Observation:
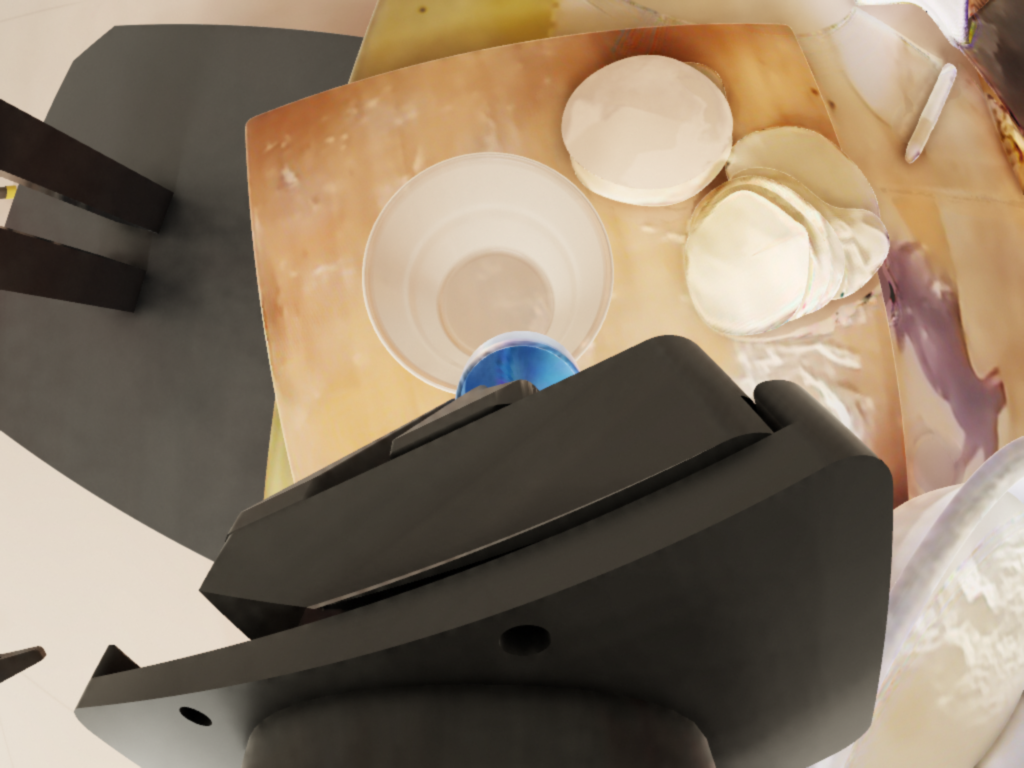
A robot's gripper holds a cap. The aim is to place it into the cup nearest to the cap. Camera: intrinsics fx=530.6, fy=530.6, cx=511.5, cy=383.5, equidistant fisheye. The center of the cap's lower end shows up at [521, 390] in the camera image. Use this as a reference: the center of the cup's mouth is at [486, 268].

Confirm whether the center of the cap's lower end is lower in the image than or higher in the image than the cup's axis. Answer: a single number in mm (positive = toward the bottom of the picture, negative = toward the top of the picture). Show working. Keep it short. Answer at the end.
Lower end at [521, 390], cup at [486, 268]
Gap along the axis ≈ 6.8 mm
Pushed straight in, it lands at [521, 390]
Its miss has a component of 121.9 px toward the bottom of the picture
Scale that way ≈ 3.49 px/mm
Offset = 121.9 / 3.49 = 34.9 mm
So: +34.9
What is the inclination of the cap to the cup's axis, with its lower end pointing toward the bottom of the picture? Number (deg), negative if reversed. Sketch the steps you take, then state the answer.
Lower end at [521, 390]
10 mm back along its center line: [521, 402]
If it were straight, that would be at [522, 391]
The difference has a component of 11.6 px toward the bottom of the picture
At about 3.96 px/mm, that's 11.6 / 3.96 = 2.9 mm
Its back end leans asin(2.9 / 10) = 17° that way, so its lower end points toward the top of the picture
So: -17
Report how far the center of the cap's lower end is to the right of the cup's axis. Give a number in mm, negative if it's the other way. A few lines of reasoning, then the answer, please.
Lower end at [521, 390], cup at [486, 268]
Gap along the axis ≈ 6.8 mm
Pushed straight in, it lands at [521, 390]
Its miss has a component of 35.5 px right
Scale that way ≈ 3.51 px/mm
Offset = 35.5 / 3.51 = 10.1 mm
So: +10.1
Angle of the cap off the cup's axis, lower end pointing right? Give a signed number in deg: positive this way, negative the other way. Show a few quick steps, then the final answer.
Lower end at [521, 390]
10 mm back along its center line: [521, 402]
If it were straight, that would be at [522, 391]
The difference has a component of 0.3 px left
At about 3.96 px/mm, that's 0.3 / 3.96 = 0.1 mm
Its back end leans asin(0.1 / 10) = 1° that way, so its lower end points right
So: +1
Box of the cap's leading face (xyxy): [460, 330, 582, 446]
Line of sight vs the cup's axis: 12°
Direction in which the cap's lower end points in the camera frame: [0.02, -0.30, 0.95]
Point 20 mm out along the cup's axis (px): [481, 252]
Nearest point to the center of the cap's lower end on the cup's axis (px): [484, 263]
